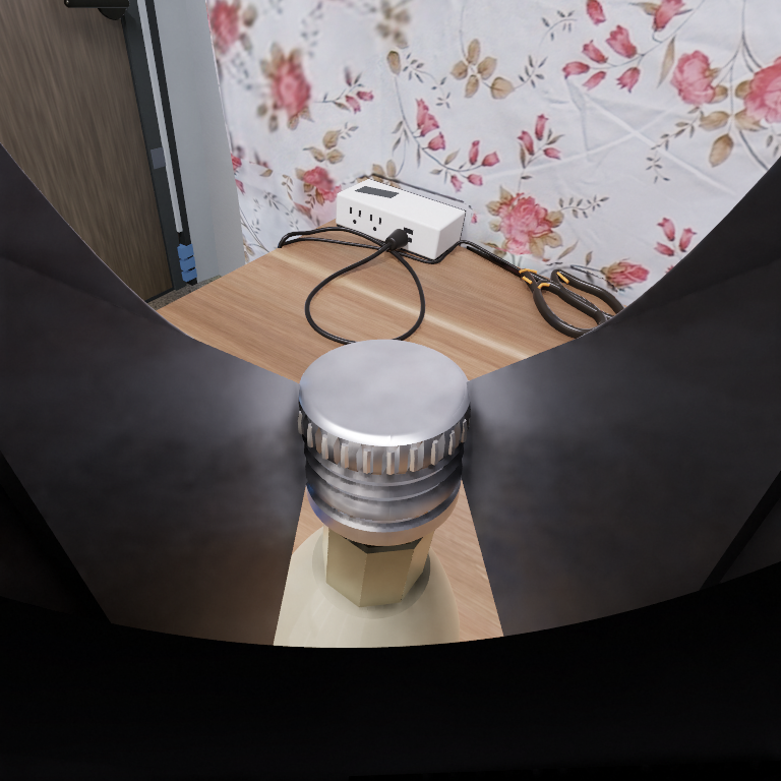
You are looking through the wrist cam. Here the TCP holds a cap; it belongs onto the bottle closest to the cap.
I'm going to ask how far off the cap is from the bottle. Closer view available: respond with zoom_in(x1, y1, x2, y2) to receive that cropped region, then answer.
zoom_in(220, 300, 600, 680)
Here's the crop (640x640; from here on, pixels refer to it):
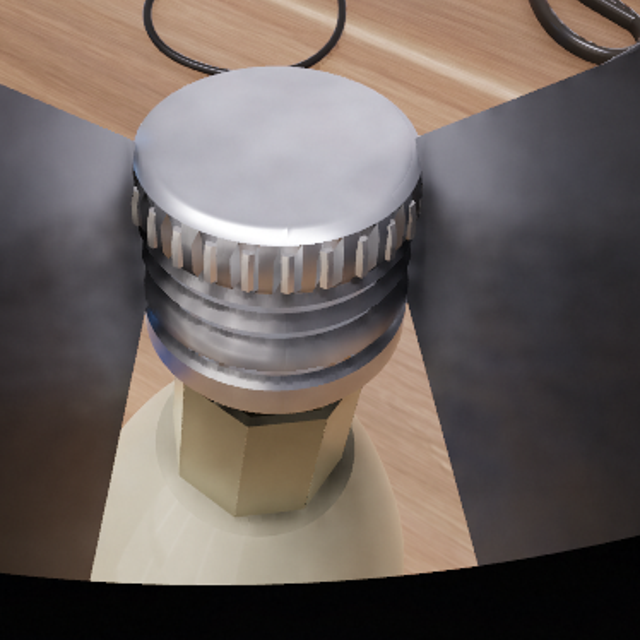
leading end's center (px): x=275, y=312
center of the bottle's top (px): x=271, y=342
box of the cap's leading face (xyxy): [148, 226, 401, 420]
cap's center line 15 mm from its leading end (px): x=276, y=228
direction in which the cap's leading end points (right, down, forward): [-0.02, 0.79, 0.62]
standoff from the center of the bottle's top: 11.3 mm
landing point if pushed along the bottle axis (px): x=267, y=362
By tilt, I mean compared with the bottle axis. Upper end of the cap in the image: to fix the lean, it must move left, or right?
right
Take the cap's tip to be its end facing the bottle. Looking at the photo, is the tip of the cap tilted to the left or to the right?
To the right.
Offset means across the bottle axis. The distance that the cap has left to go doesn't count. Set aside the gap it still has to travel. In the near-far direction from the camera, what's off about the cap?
It's too near the camera.
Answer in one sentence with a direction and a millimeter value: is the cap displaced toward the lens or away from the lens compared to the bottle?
It is displaced 3.5 mm toward the lens.
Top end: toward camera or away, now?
away
